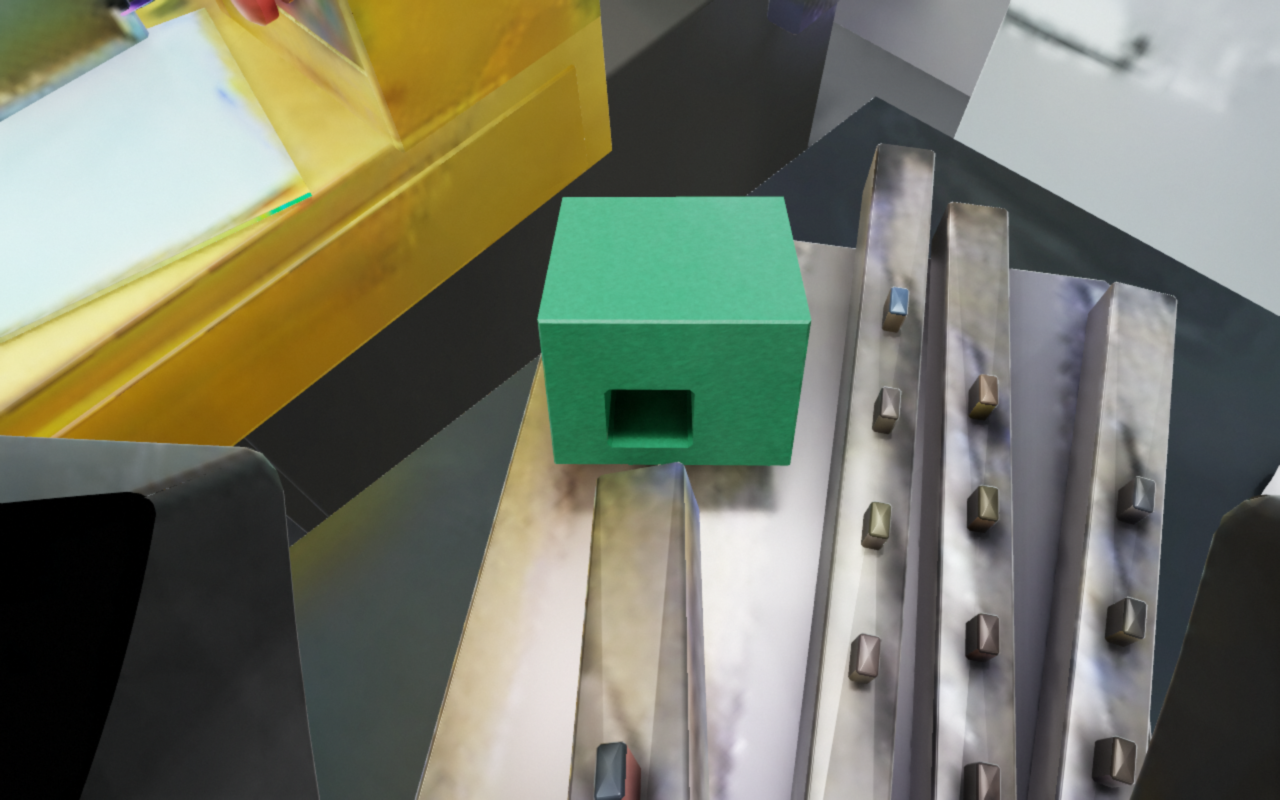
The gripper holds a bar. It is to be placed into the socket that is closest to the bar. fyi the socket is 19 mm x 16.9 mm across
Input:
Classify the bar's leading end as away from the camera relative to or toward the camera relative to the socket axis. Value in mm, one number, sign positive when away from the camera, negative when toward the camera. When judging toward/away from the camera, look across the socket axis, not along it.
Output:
4
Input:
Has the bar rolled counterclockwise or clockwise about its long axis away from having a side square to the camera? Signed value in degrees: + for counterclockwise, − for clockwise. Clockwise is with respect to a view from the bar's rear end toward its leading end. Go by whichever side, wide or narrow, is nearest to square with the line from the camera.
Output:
16
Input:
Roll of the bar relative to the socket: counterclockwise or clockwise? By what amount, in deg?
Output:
Counterclockwise, 15 degrees
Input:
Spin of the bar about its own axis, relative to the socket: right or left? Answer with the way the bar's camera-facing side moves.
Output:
Left
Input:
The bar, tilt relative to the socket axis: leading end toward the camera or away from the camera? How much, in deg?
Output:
Toward, 1 degree
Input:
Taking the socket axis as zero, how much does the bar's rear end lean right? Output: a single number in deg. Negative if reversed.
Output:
0
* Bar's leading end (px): (648, 491)
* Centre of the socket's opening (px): (649, 419)
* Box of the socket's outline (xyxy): [604, 389, 694, 447]
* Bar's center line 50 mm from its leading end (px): (642, 726)
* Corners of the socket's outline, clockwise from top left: (604, 389), (694, 389), (692, 447), (607, 447)
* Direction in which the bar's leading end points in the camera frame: [0.03, -0.67, 0.75]
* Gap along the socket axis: 17 mm
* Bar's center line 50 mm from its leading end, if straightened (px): (643, 724)
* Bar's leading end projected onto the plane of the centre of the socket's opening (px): (650, 434)
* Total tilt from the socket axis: 1 degree
